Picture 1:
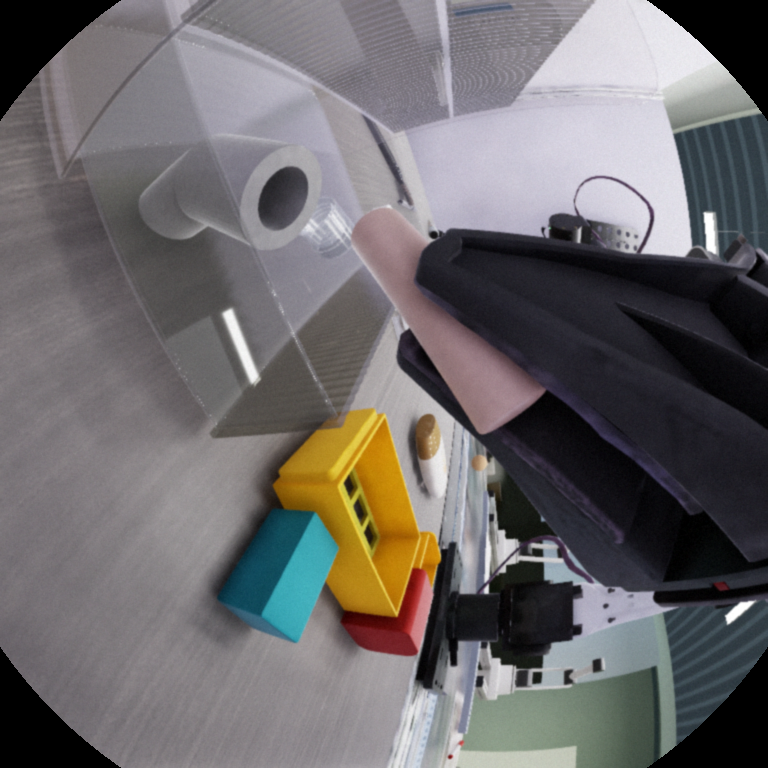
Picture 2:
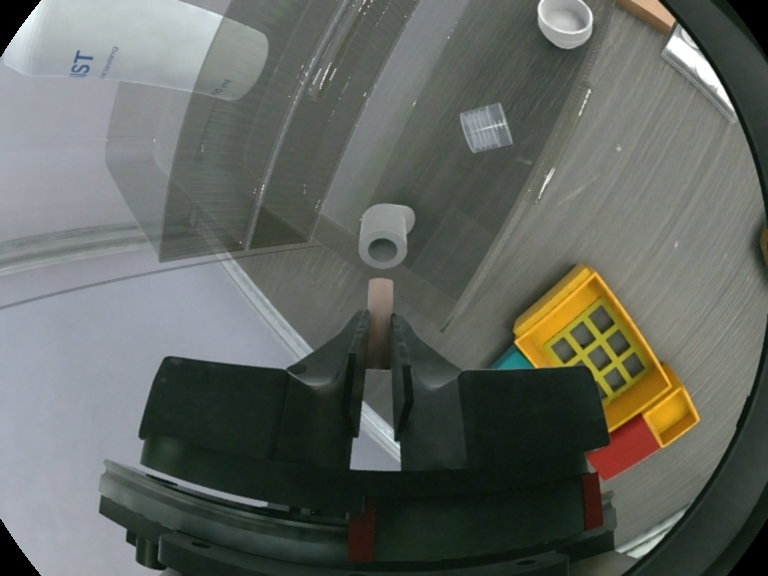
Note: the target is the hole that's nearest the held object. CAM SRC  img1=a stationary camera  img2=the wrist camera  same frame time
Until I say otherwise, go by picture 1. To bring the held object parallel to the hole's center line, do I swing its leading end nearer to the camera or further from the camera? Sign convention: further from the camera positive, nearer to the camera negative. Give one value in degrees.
-25

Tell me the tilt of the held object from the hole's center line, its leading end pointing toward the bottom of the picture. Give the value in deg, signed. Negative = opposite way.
-17
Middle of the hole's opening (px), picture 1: (284, 199)
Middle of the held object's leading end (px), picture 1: (378, 232)
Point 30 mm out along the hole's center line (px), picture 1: (389, 240)
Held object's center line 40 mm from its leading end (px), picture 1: (499, 390)
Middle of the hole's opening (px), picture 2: (382, 250)
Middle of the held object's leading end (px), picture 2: (381, 281)
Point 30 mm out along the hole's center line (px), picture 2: (381, 286)
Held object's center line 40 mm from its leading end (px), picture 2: (378, 361)
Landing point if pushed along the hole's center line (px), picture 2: (381, 249)
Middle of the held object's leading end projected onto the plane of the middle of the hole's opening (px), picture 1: (285, 197)
